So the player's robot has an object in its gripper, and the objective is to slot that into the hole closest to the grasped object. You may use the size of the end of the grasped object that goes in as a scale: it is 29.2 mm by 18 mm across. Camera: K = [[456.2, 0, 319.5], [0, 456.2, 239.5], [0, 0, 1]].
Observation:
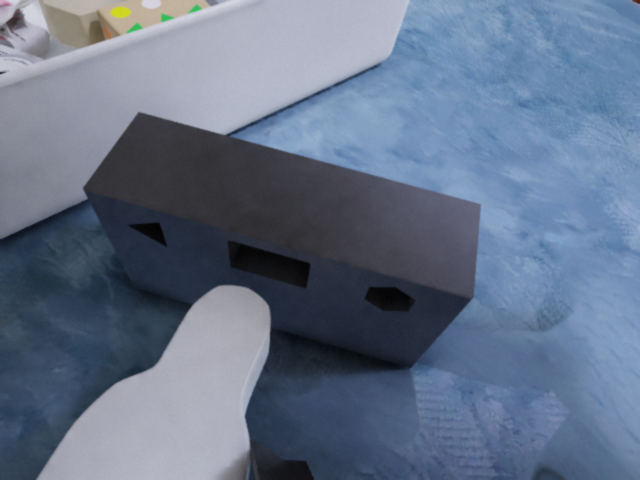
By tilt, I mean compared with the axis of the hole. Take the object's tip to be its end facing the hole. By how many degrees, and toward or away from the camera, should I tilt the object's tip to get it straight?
2 degrees, toward the camera.
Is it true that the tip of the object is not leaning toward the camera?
Yes
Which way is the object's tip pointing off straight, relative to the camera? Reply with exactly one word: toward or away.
away
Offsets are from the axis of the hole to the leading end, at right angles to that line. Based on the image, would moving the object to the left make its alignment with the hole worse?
Yes
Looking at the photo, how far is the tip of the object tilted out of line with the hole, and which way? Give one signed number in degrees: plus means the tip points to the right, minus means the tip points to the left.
6°
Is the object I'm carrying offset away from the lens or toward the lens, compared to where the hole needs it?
It's offset away from the lens.
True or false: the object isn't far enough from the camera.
False
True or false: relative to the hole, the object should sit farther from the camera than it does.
False
